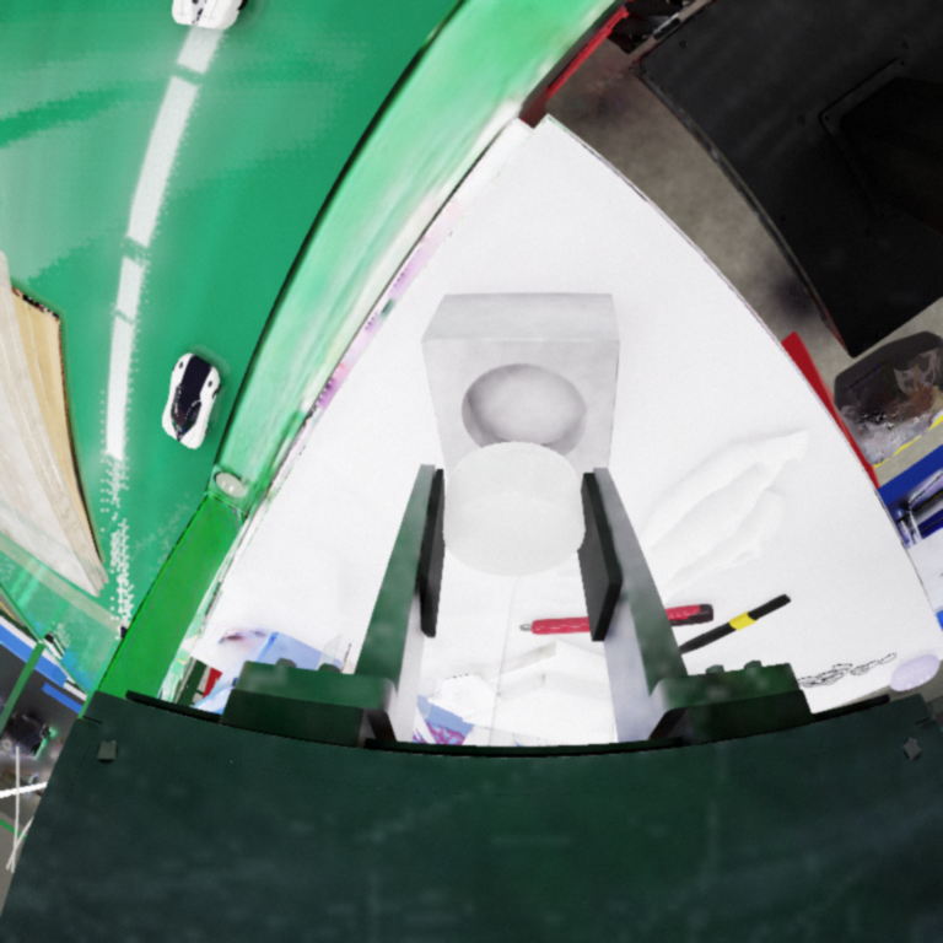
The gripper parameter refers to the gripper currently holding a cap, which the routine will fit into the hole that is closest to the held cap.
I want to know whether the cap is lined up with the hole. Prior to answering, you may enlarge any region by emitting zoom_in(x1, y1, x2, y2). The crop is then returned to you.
zoom_in(310, 340, 640, 670)
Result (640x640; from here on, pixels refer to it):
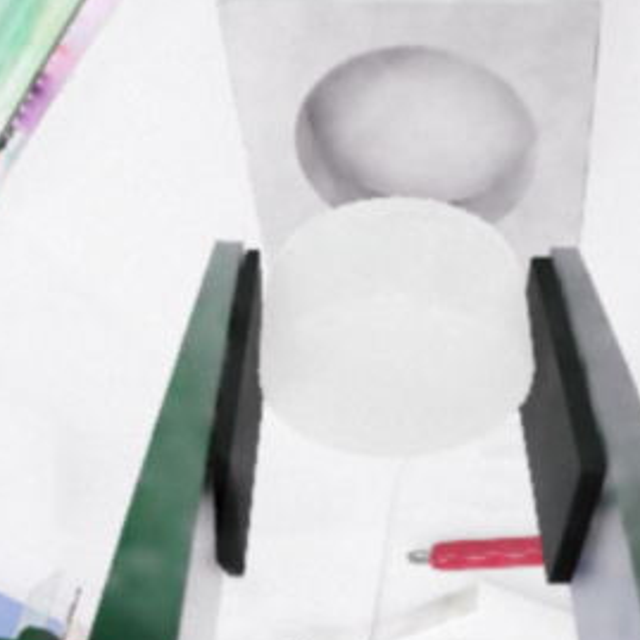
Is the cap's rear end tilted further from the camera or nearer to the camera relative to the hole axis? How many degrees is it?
1.2 degrees further
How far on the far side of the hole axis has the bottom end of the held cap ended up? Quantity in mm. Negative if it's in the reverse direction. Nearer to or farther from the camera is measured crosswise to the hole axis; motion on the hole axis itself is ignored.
2.4
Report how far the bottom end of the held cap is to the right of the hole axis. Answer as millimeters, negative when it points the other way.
-0.2
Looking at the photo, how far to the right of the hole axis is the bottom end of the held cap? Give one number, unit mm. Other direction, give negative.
-0.2
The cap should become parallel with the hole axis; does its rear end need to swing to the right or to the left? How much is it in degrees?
7.9 degrees left
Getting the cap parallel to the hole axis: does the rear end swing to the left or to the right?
Left
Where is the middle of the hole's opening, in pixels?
(416, 150)
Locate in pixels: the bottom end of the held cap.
(394, 289)
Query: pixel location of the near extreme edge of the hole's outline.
(430, 46)
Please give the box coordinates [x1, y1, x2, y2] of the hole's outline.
[294, 45, 539, 241]
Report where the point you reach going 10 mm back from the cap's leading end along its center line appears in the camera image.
(395, 341)
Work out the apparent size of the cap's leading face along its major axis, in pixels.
254
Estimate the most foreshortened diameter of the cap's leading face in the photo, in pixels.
170
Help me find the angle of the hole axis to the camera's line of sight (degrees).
38.1
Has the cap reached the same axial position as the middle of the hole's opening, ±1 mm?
No
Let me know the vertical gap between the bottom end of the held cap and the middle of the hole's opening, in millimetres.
31.1
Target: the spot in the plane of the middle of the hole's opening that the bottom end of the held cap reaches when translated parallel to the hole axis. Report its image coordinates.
(413, 161)
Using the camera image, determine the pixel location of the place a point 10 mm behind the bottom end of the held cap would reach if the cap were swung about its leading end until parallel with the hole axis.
(386, 339)
